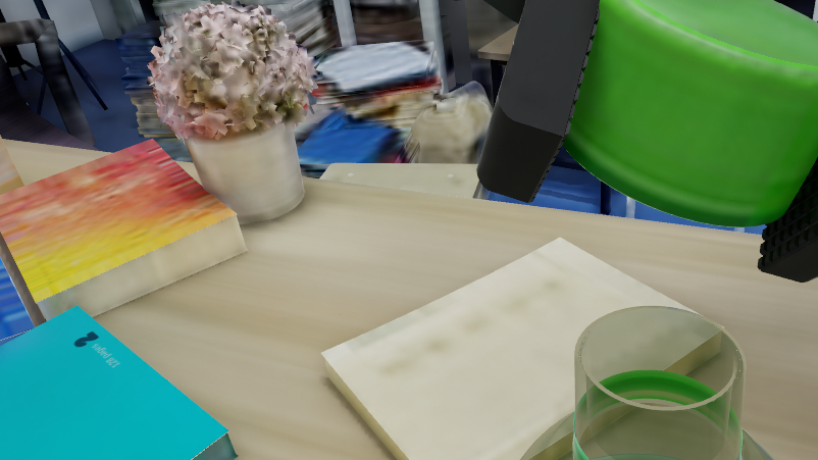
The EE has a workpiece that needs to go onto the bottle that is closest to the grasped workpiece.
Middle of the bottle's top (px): (658, 355)
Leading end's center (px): (669, 154)
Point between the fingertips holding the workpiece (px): (678, 181)
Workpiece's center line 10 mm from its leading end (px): (705, 79)
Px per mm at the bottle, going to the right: 6.9
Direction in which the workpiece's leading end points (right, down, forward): [-0.24, 0.76, 0.60]
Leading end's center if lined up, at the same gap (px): (671, 148)
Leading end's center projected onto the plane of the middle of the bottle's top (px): (655, 362)
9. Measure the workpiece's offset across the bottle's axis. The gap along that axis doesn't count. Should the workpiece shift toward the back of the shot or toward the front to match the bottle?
Toward the back
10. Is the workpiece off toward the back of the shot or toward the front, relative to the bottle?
Toward the front
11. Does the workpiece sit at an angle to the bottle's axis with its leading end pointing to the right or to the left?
Left
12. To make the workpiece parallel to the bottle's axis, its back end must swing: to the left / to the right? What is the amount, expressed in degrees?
Left, 20°
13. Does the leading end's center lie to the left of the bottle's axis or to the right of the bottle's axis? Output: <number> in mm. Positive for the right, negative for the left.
0
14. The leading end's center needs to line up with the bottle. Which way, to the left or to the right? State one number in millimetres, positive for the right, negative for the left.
0
